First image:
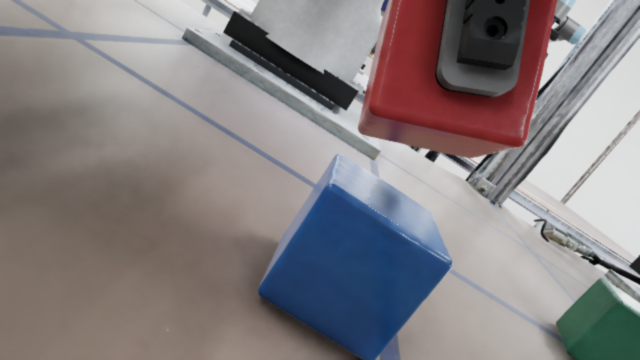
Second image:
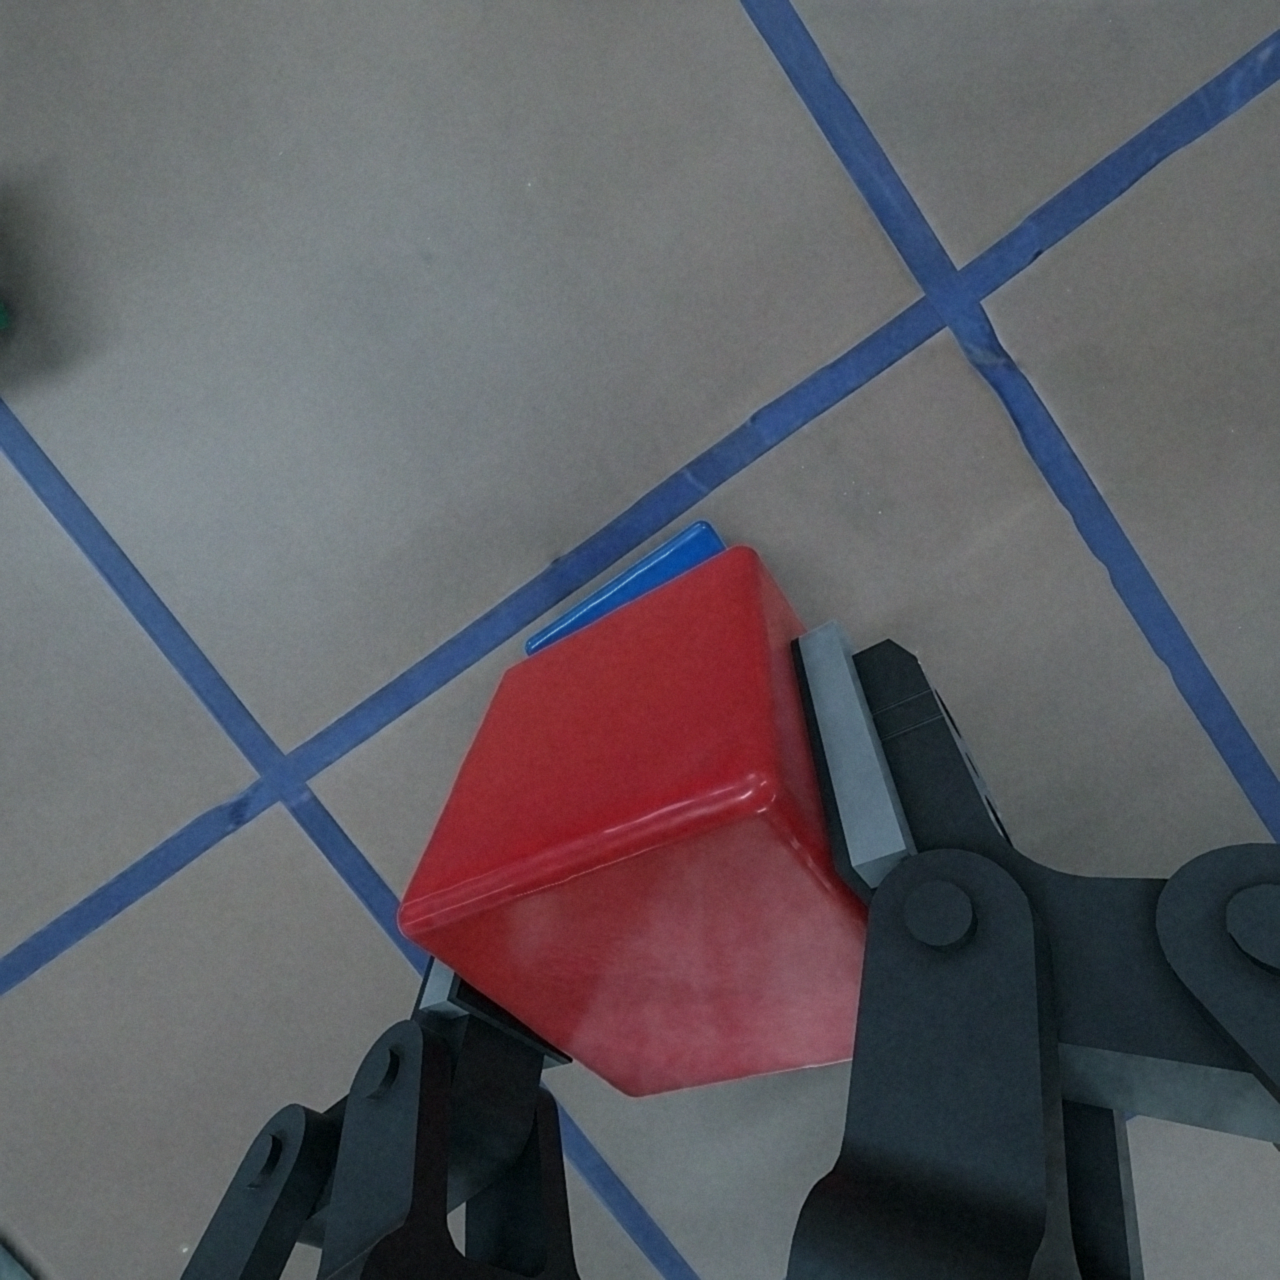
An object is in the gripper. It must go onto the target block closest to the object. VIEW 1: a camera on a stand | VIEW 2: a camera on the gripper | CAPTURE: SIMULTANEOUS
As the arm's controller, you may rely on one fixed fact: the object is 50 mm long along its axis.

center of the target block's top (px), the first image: (389, 198)
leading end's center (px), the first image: (428, 140)
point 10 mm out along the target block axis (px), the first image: (404, 177)
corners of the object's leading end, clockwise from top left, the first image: (368, 113), (527, 148), (472, 160), (356, 134)
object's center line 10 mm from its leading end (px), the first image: (434, 113)
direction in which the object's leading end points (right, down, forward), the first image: [-0.22, 0.98, -0.02]
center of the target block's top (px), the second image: (675, 678)
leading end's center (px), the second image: (692, 706)
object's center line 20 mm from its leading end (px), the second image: (688, 792)
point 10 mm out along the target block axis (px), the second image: (676, 687)
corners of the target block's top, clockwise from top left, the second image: (519, 649), (705, 518), (833, 706), (648, 827)
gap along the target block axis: 26.0 mm
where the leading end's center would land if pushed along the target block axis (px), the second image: (686, 678)
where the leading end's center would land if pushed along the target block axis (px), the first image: (386, 198)
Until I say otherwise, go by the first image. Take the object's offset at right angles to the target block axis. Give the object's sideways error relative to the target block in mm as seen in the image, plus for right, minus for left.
-1.0 mm
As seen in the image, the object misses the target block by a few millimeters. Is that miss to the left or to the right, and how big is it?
To the left, 1.0 mm
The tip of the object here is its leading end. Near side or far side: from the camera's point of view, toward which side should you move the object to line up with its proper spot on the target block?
Far side
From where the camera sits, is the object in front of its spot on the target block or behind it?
in front
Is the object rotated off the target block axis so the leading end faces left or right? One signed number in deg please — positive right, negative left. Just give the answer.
23
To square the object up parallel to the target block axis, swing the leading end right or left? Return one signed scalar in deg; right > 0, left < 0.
-23
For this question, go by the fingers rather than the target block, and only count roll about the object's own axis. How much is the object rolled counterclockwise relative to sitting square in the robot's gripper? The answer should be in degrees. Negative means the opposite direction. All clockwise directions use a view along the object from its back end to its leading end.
-2
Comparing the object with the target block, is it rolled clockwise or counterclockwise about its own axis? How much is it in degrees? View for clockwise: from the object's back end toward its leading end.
2° clockwise
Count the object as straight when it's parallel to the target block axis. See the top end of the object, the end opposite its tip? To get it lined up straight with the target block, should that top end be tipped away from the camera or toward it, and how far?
Toward the camera, 15 degrees.
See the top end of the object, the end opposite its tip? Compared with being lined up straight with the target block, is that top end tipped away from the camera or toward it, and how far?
Away from the camera, 15 degrees.
